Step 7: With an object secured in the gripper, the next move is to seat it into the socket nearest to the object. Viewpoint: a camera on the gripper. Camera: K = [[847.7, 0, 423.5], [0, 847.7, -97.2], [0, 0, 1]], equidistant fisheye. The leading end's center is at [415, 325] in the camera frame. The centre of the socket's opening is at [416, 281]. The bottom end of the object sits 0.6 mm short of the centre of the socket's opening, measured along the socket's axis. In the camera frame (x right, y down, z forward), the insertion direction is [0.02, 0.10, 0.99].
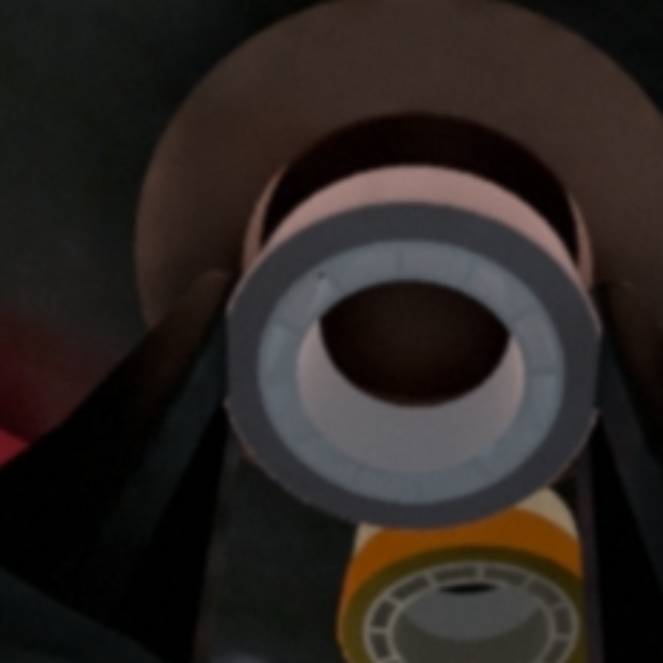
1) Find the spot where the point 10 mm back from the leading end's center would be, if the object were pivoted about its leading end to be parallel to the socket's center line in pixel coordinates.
[412, 356]
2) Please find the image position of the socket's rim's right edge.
[590, 292]
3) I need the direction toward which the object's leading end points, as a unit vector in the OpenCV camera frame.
[0.02, 0.11, 0.99]
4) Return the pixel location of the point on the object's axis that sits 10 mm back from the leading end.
[412, 356]
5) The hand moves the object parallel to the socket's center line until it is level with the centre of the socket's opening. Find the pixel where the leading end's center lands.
[415, 323]
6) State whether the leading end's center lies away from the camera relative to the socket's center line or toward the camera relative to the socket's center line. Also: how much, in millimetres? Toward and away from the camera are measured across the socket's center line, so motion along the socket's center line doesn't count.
Away, 6.1 mm
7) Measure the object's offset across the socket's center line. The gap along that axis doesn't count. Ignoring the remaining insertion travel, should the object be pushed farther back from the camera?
No.
